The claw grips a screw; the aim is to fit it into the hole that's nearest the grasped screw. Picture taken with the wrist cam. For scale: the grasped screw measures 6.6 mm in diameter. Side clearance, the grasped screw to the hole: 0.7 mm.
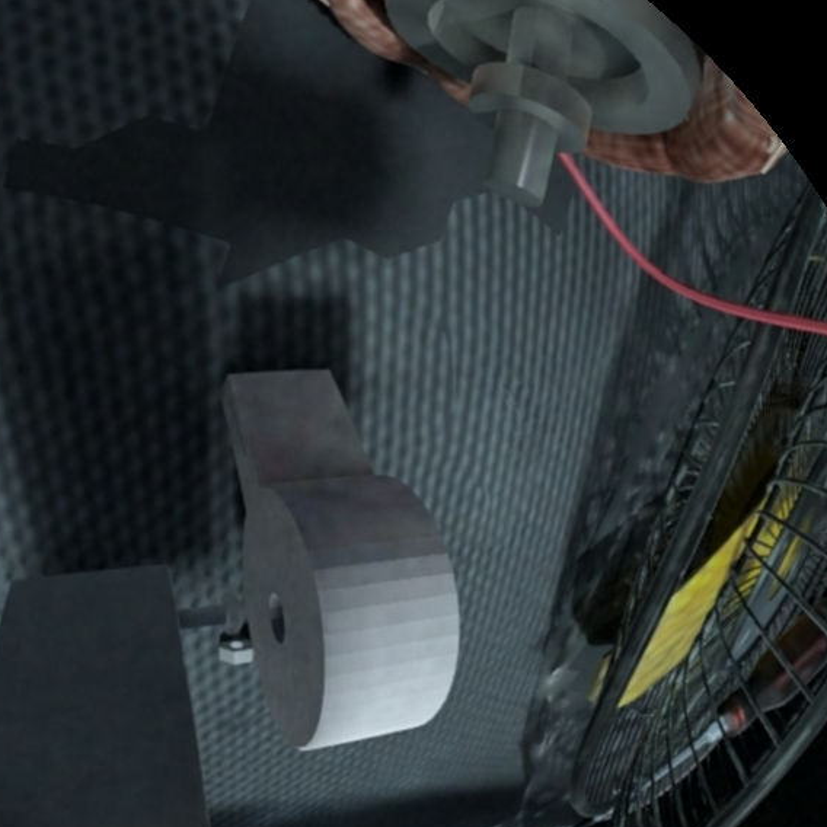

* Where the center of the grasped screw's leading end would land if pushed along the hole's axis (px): [270, 607]
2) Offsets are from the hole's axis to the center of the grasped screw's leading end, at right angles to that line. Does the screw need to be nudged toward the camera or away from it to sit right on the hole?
Toward it
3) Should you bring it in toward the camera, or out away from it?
In toward the camera
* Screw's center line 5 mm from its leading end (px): [210, 615]
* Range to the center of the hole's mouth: 8.8 cm
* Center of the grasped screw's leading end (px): [241, 611]
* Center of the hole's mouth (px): [276, 618]
